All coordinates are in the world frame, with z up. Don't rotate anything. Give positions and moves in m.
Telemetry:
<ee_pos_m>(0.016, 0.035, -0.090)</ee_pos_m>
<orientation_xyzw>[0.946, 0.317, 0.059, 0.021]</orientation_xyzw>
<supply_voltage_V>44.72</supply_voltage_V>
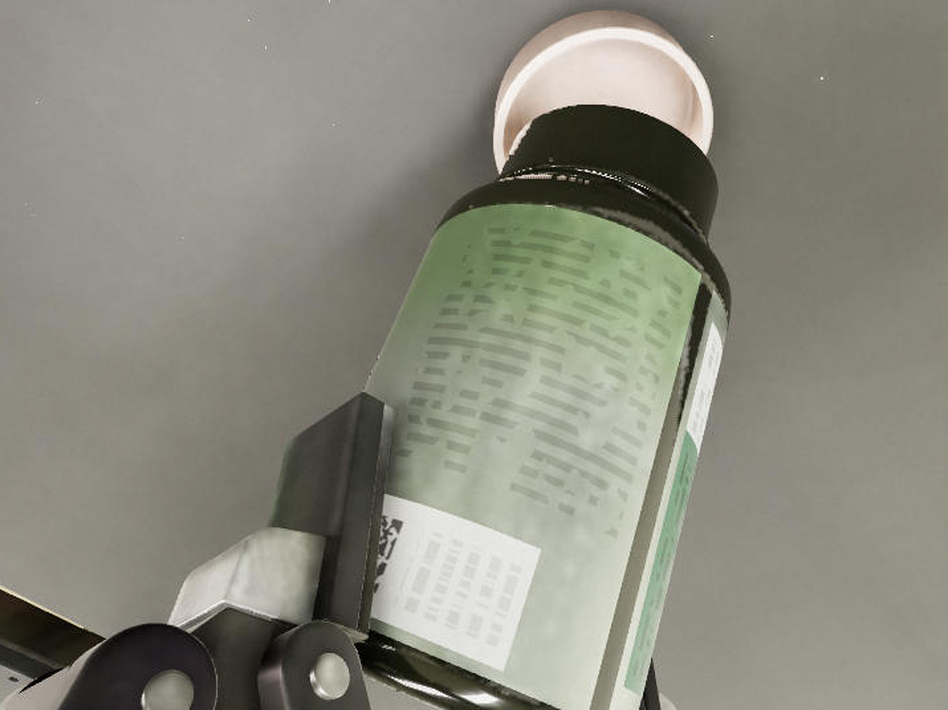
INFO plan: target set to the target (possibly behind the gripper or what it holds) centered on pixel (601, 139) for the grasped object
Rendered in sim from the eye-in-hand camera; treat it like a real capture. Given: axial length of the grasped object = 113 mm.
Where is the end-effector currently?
(0.016, 0.035, -0.090)

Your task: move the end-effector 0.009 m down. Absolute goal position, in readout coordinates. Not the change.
(0.016, 0.035, -0.099)
